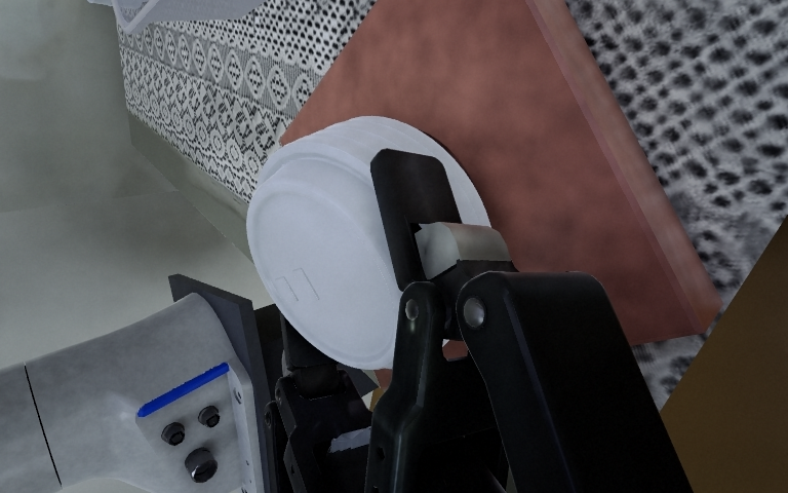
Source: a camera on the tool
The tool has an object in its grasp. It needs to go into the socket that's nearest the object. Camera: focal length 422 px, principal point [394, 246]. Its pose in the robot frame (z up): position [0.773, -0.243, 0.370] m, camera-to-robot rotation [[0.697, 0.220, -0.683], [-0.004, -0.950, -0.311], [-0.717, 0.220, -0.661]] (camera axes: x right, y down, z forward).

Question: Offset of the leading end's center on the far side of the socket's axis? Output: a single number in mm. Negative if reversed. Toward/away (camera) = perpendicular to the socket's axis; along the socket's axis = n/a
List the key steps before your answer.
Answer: Leading end at [391, 229], socket at [401, 233]
Gap along the axis ≈ 15.9 mm
Pushed straight in, it lands at [421, 221]
Its miss has a component of 22.2 px towards the camera
Scale that way ≈ 1.73 px/mm
Offset = 22.2 / 1.73 = 12.8 mm
So: -12.8

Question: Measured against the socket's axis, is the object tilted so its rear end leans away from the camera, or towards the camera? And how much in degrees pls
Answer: 3° towards

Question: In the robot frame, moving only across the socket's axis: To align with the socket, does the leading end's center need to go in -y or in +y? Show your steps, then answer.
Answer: Move down in the image ≈ 2.5 mm, along [0.37, -0.93, 0.00]
Move away from the camera ≈ 12.9 mm, along [-0.93, -0.37, 0.00]
y: 2.5 × -0.93 + 12.9 × -0.37 = -7.1 mm
So: -y

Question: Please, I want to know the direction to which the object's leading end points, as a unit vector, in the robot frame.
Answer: [-0.15, 0.23, -0.96]

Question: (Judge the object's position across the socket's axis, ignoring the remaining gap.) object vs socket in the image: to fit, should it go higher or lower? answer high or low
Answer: low

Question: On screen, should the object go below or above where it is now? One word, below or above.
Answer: below

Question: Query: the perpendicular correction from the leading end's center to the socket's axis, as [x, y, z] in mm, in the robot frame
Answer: [-11.0, -7.1, 0.0]

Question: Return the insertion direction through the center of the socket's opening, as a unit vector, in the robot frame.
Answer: [0.00, 0.00, -1.00]

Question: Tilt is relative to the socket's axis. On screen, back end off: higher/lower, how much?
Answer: Lower, 16°

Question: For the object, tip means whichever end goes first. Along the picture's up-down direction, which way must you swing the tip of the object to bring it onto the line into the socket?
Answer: Downward

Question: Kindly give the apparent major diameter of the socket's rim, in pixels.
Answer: 208

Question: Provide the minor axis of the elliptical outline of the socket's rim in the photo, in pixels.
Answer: 144

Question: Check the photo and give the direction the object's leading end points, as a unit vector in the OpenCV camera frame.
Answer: [0.58, -0.46, 0.67]
